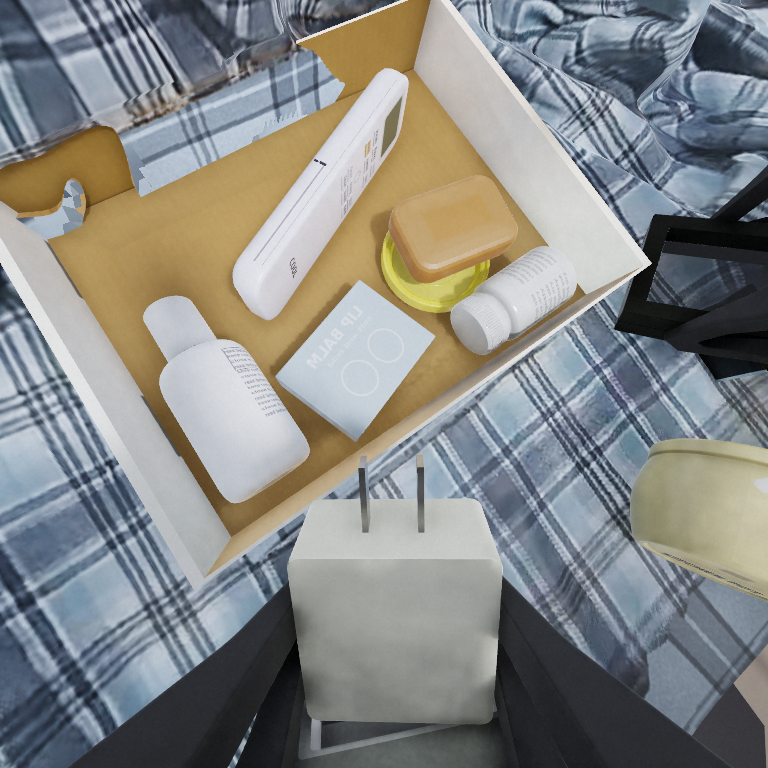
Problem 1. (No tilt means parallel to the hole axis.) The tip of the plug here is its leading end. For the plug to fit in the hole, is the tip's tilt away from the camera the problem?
Yes

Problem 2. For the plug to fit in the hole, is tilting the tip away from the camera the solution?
No

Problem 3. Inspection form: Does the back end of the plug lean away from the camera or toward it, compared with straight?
The back end leans 8° toward the camera.

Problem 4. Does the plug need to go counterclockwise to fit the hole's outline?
Yes

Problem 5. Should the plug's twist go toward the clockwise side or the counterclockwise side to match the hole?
counterclockwise

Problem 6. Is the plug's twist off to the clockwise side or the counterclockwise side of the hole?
clockwise
